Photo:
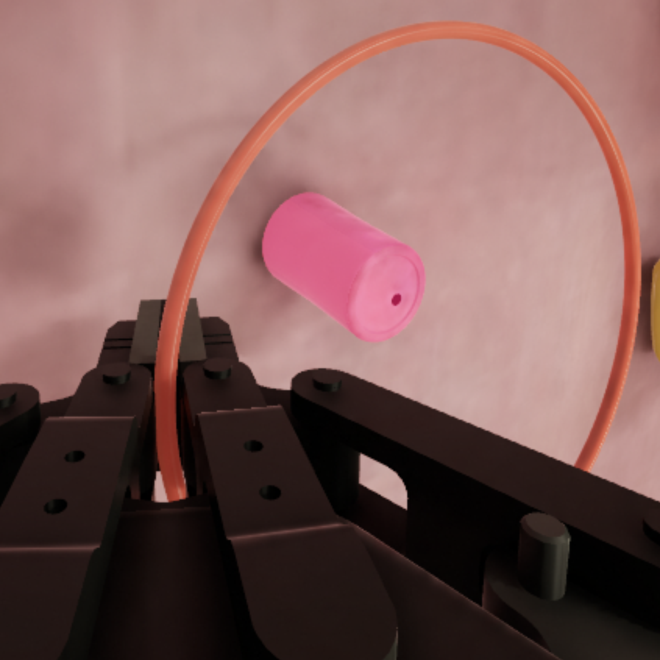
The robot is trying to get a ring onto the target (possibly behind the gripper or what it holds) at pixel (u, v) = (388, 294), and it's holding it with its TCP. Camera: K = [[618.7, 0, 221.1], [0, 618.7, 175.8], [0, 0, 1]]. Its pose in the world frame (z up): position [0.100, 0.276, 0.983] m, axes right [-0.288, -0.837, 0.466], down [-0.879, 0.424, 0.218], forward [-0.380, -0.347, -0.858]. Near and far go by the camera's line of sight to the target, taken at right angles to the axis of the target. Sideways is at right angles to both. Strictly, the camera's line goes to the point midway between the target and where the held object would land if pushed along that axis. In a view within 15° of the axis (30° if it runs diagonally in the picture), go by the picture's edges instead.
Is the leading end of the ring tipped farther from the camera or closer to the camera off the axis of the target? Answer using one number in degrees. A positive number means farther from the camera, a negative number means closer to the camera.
5

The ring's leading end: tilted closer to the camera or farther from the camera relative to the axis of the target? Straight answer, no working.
Farther

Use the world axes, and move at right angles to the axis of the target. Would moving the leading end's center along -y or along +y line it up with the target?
-y

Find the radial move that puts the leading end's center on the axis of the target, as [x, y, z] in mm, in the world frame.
[1.5, -2.1, 0.0]

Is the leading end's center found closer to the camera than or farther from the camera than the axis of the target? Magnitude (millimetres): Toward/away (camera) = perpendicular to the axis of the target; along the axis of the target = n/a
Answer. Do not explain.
Closer, 0.1 mm

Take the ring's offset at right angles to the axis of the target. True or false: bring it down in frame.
False

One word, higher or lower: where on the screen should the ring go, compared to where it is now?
higher

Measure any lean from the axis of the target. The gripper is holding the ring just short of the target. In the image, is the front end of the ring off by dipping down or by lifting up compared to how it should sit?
down

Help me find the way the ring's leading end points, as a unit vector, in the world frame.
[-0.13, 0.03, -0.99]
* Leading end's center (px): (442, 336)
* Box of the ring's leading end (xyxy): [152, 22, 628, 641]
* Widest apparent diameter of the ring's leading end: 637 px
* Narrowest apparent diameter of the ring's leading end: 451 px
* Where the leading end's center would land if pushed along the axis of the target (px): (383, 303)
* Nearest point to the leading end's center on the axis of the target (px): (448, 327)
